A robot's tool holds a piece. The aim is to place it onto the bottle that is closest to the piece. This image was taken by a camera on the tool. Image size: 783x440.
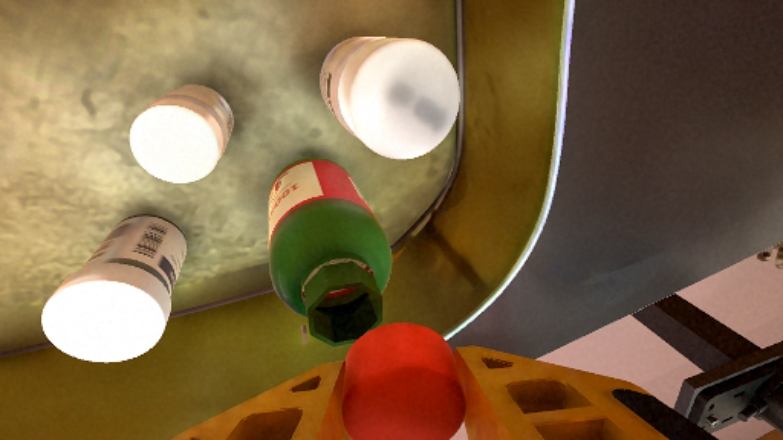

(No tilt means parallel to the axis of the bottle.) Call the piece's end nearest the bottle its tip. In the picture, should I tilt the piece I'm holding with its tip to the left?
Yes

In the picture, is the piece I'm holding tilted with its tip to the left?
No

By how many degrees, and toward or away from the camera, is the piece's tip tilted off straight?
6 degrees, away from the camera.

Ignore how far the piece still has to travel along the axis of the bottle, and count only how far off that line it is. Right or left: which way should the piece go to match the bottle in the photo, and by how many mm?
Left, 8.9 mm

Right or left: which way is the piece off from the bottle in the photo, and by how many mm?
Right, 8.9 mm

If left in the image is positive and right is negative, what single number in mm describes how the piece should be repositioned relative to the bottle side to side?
+8.9 mm

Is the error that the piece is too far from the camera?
Yes
